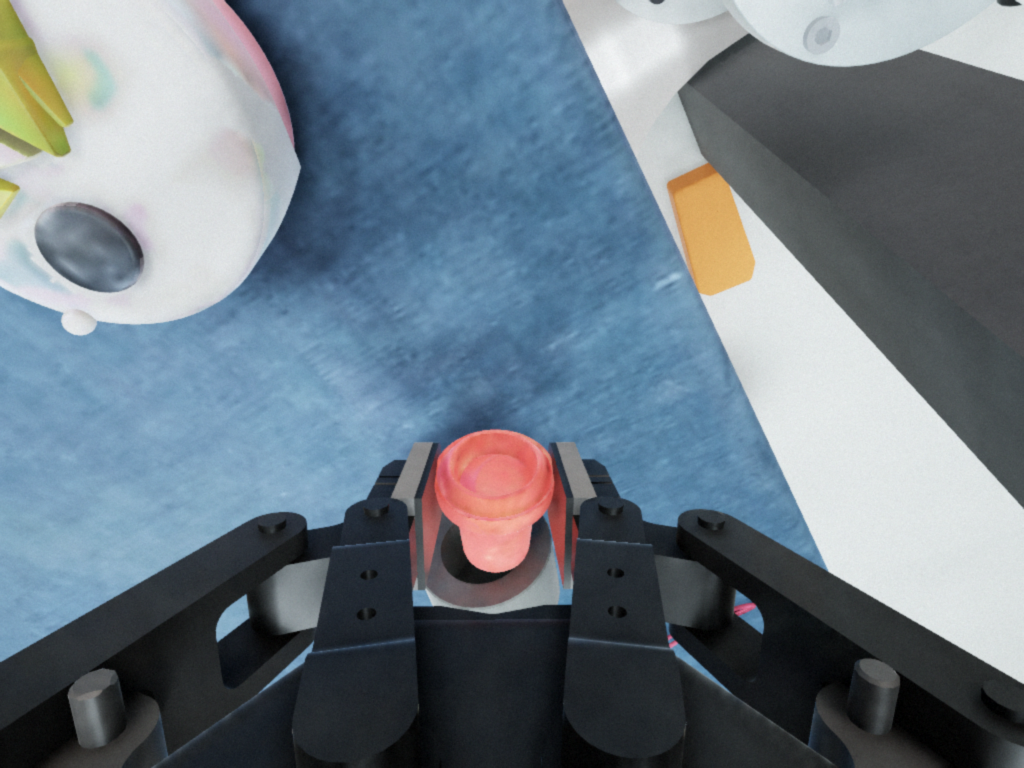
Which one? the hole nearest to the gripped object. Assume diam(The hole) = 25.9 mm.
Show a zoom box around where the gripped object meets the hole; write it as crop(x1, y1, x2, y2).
crop(390, 450, 620, 680)
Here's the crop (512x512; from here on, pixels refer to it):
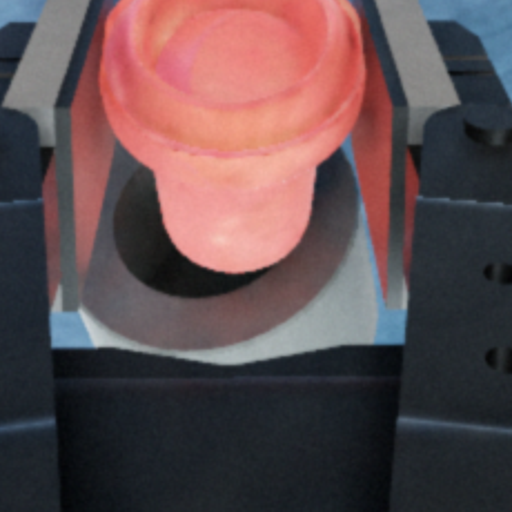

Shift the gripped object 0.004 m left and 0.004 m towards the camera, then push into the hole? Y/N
No. That move goes the wrong way. Swing the gripped object's rear end 8° left, pivoting on its leading end. Shift the gripped object 0.004 m left and 0.004 m away from the camera. Then slide it straight in.
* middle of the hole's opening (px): [207, 210]
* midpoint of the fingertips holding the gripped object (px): [233, 78]
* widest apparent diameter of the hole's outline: 194 px
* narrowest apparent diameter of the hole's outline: 159 px
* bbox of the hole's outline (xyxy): [112, 132, 302, 298]
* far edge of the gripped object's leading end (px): [219, 158]
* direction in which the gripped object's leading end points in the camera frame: [0.00, 0.78, 0.63]
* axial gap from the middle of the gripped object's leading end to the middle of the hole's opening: 0.003 m
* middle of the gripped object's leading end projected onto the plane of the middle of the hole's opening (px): [240, 229]
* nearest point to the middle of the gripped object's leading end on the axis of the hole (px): [202, 196]
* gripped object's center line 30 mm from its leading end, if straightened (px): [194, 63]
